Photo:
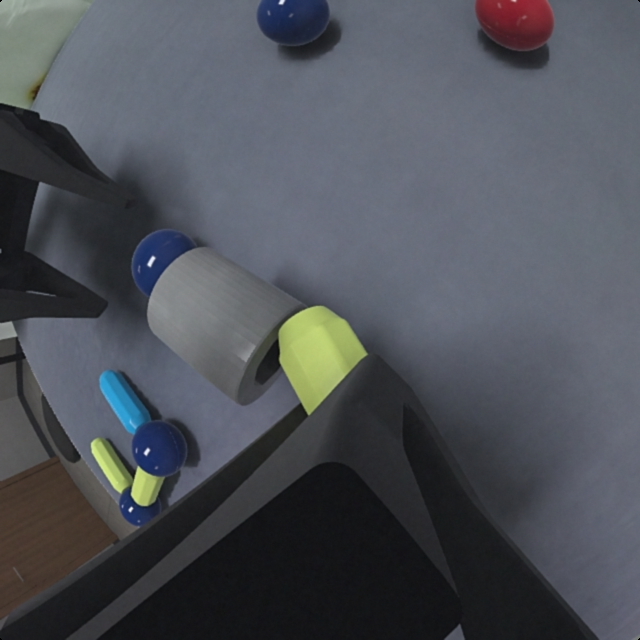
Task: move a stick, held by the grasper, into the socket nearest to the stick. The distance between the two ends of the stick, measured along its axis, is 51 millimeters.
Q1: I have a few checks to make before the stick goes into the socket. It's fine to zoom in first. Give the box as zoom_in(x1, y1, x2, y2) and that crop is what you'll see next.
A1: zoom_in(210, 180, 490, 460)
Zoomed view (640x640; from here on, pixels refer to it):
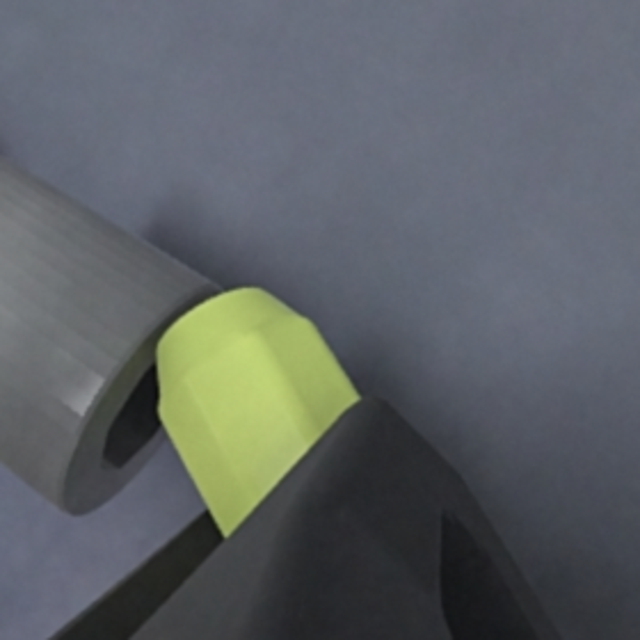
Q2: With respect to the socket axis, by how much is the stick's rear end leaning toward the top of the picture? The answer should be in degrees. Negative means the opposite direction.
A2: -26
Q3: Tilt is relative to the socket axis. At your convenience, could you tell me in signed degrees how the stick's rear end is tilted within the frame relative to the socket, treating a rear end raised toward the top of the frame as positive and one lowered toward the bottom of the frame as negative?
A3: -26°
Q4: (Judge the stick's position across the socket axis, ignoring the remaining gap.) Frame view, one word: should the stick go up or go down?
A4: down
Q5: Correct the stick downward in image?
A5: Yes
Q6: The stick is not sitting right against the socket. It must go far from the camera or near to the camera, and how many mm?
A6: Far from the camera, by 10.9 mm.
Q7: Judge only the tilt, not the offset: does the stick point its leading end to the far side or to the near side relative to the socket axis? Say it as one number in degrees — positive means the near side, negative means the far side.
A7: -7
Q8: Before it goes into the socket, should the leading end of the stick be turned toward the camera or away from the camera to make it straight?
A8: toward
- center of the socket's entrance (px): (150, 406)
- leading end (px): (212, 325)
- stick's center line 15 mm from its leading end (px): (281, 443)
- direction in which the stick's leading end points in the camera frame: [-0.48, -0.80, 0.36]
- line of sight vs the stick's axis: 68°
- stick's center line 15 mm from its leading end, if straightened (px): (330, 399)
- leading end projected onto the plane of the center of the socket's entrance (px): (183, 306)
